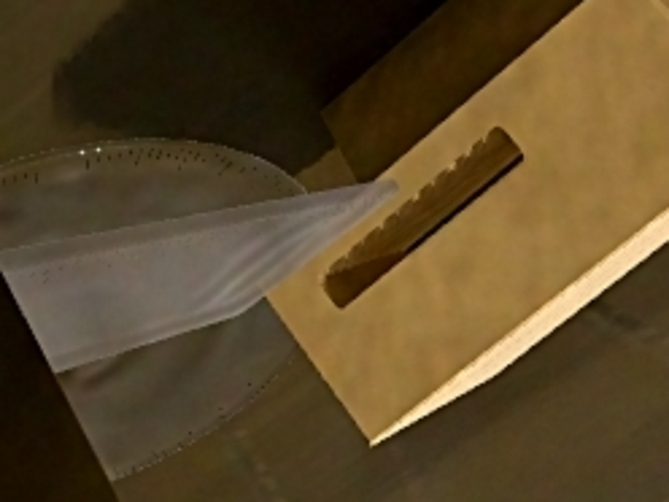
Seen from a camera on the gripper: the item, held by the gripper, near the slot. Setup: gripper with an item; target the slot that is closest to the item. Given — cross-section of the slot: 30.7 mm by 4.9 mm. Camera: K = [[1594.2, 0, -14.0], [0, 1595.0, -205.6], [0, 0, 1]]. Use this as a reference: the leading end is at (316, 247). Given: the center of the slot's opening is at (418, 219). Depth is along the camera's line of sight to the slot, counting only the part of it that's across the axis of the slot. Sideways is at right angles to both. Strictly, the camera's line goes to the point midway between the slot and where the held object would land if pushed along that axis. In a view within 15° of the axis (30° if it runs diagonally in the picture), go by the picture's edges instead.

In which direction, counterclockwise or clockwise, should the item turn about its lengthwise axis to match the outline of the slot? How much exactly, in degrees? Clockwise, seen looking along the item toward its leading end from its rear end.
counterclockwise, 3 degrees
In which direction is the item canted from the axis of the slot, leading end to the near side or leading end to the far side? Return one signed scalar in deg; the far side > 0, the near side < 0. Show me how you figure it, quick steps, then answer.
Leading end at (316, 247)
50 mm back along its center line: (108, 301)
If it were straight, that would be at (116, 300)
The difference has a component of 7.5 px to the far side
At about 9.0 px/mm, that's 7.5 / 9.0 = 0.8 mm
Its rear end leans asin(0.8 / 50) = 1° that way, so its leading end points to the near side
So: -1
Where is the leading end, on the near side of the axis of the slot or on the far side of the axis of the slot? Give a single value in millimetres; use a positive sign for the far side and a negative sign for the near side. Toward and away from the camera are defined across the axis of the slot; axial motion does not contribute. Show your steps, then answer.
Leading end at (316, 247), slot at (418, 219)
Gap along the axis ≈ 5.5 mm
Pushed straight in, it lands at (333, 243)
Its miss has a component of 88.2 px to the far side
Scale that way ≈ 7.7 px/mm
Offset = 88.2 / 7.7 = 11.5 mm
So: 11.5
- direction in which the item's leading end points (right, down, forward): [0.57, 0.13, 0.81]
